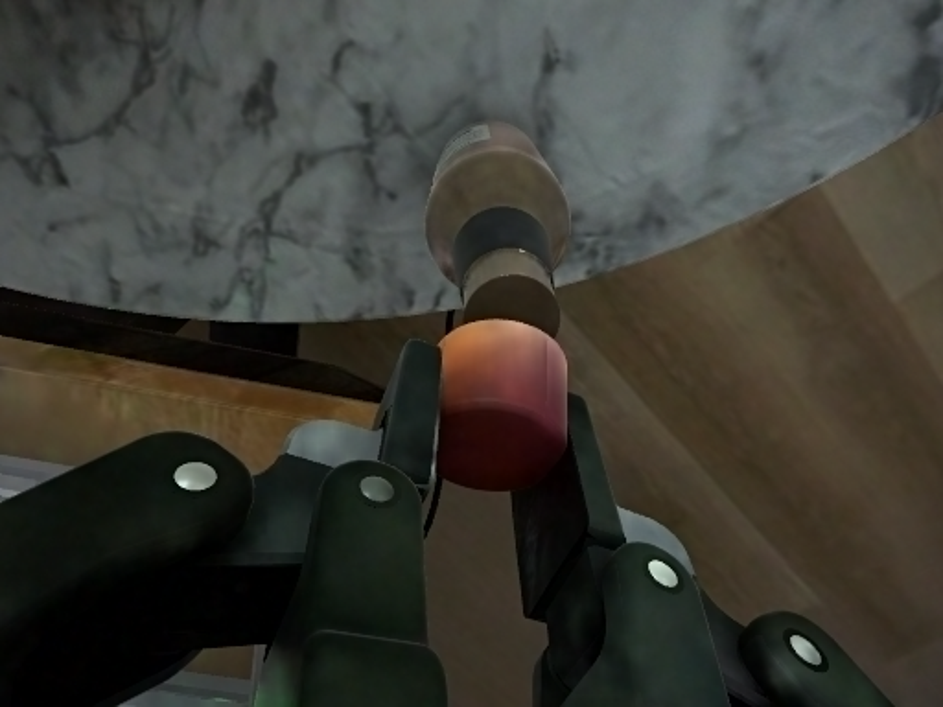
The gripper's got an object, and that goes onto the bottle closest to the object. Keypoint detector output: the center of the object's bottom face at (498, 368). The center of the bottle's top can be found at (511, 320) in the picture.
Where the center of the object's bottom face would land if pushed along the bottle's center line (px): (494, 320)
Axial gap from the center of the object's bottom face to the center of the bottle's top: 22.4 mm
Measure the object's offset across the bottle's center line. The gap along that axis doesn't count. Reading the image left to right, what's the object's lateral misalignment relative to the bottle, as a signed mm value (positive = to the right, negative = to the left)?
-3.7 mm
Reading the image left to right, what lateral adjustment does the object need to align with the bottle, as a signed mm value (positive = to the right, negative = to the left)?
+3.7 mm
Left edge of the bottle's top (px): (463, 326)
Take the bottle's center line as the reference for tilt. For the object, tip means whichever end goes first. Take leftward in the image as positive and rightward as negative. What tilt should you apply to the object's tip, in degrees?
8°
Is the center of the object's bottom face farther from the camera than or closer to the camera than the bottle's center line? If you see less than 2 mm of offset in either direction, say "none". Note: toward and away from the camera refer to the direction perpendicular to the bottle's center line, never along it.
none
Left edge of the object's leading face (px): (432, 369)
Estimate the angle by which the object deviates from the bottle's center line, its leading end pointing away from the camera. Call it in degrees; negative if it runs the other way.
-19
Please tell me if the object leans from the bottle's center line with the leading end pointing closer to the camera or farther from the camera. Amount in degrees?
19° closer
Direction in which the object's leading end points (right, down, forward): [0.09, -0.71, 0.70]
